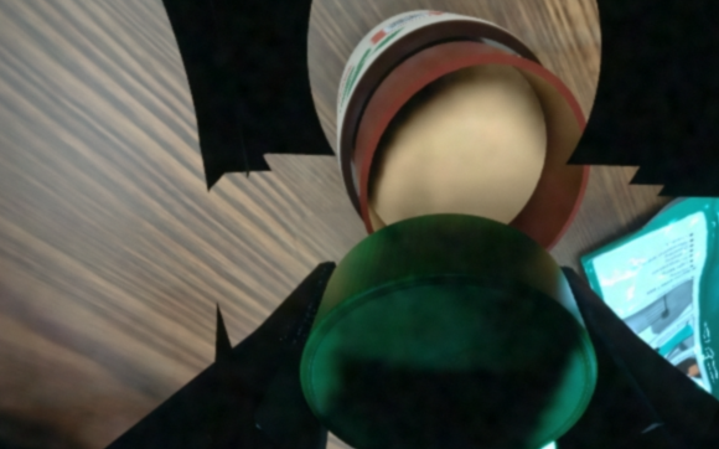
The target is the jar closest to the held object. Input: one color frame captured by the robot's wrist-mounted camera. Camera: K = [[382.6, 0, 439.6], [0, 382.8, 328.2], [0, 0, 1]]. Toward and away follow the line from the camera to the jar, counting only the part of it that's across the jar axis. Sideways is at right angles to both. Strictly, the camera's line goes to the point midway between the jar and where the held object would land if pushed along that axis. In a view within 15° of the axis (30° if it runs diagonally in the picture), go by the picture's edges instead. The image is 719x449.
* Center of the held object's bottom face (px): (447, 329)
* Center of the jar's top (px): (479, 197)
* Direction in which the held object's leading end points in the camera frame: [0.01, -0.65, 0.76]
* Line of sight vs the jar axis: 29 degrees
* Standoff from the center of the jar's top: 12.6 mm
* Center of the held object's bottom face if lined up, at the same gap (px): (495, 219)
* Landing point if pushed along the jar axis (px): (437, 301)
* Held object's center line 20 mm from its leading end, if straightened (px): (466, 383)
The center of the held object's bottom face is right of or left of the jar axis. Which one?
Left
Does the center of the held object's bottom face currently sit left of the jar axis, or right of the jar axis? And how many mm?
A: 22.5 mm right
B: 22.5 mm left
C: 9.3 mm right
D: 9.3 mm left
B
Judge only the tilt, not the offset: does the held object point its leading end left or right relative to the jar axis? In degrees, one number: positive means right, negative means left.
11
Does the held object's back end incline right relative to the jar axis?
No
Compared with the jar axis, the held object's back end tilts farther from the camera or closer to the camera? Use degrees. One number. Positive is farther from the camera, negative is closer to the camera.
-7
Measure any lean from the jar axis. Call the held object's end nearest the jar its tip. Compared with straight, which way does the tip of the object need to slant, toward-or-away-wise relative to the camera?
Toward the camera
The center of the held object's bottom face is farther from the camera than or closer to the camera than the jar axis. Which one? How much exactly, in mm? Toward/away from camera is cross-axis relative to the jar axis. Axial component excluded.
Farther, 24.6 mm
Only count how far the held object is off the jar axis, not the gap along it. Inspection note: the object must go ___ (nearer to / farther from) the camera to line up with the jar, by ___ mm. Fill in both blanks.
Nearer to, 24.6 mm
